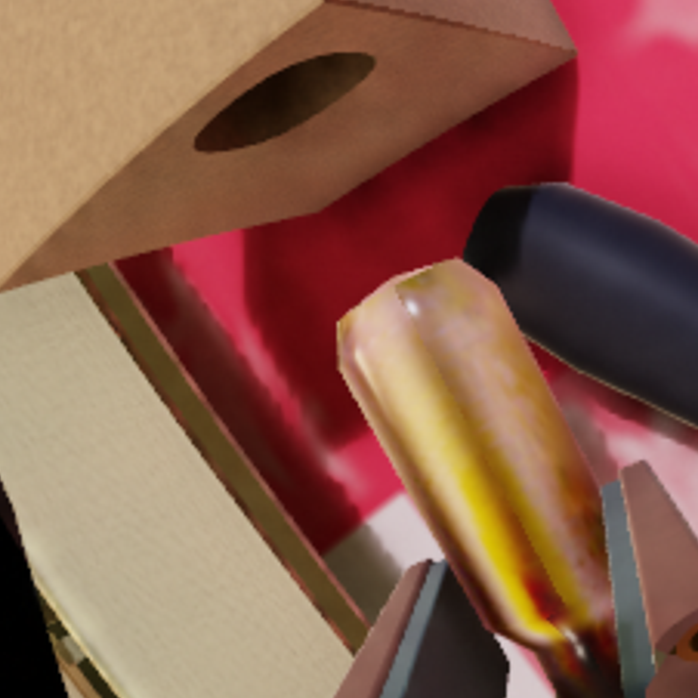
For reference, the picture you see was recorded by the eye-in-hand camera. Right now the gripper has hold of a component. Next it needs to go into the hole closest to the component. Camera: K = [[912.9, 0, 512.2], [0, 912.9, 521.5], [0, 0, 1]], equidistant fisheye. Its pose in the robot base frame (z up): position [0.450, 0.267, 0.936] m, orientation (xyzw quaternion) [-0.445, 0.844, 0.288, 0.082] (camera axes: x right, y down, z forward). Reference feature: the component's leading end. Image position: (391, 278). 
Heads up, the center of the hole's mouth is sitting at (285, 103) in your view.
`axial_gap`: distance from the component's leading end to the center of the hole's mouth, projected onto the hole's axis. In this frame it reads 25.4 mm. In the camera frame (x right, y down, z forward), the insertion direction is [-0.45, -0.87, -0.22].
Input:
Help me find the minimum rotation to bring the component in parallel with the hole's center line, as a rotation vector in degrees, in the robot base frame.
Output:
[0, 0, -1]
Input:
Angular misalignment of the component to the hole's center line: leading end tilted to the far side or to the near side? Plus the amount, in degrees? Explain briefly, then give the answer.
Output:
If it were straight, the component would be seen about 86° from end-on
It's seen about 85° from end-on
Its tail end leans 86 - 85 = 1° to the near side, so its leading end points to the far side
Answer: far side, 1 degree
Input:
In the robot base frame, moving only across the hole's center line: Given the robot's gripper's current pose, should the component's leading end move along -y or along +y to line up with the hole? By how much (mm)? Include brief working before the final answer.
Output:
Move right ≈ -1.8 mm, along [-0.16, -0.83, -0.54]
Move to the far side ≈ -12.8 mm, along [0.10, 0.53, -0.84]
y: -1.8 × -0.83 + -12.8 × 0.53 = -5.3 mm
Answer: -y, 5.3 mm
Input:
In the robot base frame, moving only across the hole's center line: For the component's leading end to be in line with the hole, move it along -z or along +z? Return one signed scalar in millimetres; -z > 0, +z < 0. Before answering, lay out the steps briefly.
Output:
Move right ≈ -1.8 mm, along [-0.16, -0.83, -0.54]
Move to the far side ≈ -12.8 mm, along [0.10, 0.53, -0.84]
z: -1.8 × -0.54 + -12.8 × -0.84 = 11.7 mm
Answer: -11.7
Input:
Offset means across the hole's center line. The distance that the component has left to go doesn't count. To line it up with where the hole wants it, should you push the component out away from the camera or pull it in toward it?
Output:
Pull in
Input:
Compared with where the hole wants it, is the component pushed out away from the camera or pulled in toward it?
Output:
Pushed out
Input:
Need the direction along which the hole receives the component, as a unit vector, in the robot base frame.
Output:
[0.98, -0.19, 0.00]
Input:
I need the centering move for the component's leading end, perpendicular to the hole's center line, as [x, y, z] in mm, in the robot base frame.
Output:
[-1.0, -5.3, 11.7]
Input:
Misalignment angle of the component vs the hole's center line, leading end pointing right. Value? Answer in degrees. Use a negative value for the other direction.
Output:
-1
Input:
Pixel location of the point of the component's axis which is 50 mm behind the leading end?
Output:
(559, 589)
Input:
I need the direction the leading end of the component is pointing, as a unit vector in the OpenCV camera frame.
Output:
[-0.47, -0.86, -0.20]
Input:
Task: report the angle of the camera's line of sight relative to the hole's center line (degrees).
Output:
73 degrees
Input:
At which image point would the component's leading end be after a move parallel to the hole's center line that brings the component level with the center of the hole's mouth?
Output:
(309, 120)
